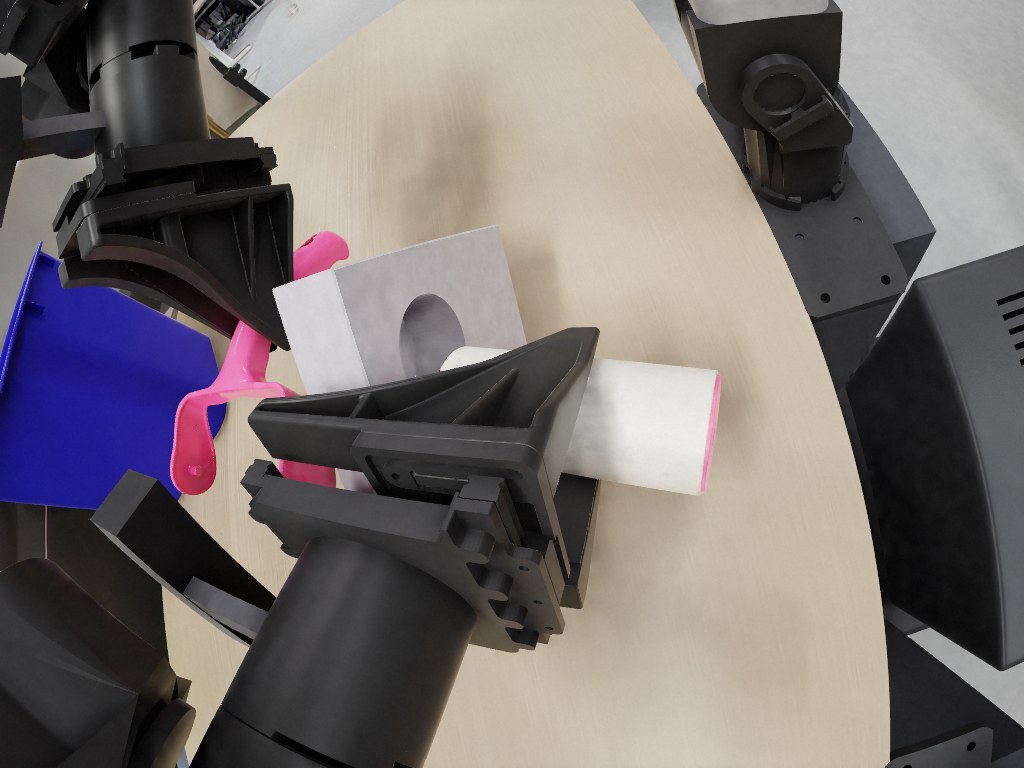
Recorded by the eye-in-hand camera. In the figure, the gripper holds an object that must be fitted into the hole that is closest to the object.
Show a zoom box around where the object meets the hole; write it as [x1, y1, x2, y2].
[270, 90, 840, 660]
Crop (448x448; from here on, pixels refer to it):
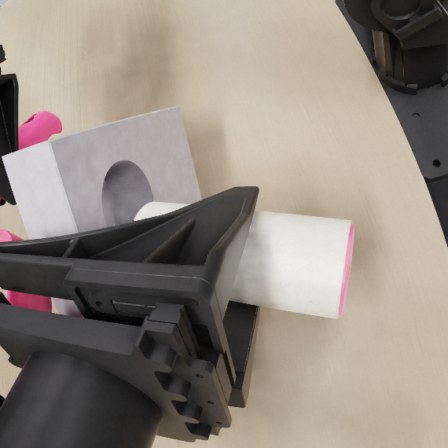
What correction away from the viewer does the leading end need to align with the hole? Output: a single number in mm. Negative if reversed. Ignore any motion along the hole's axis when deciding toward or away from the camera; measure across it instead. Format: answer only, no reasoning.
-1
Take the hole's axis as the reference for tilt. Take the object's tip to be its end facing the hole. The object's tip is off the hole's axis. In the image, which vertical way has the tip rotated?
Up
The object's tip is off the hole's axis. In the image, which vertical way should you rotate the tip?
Down
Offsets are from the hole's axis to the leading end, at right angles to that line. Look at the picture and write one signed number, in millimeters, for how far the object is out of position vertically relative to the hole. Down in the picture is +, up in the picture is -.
+21 mm
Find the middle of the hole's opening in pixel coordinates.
(130, 204)
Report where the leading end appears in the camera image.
(149, 242)
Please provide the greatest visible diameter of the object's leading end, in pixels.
82
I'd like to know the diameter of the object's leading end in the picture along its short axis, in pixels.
44
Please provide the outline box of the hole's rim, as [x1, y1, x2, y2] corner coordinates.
[101, 159, 154, 249]
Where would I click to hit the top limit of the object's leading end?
(151, 201)
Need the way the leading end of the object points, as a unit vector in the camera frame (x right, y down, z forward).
[-0.89, -0.11, 0.44]
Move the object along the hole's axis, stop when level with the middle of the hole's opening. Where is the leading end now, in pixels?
(135, 243)
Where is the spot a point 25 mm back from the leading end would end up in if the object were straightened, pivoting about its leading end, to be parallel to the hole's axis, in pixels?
(192, 239)
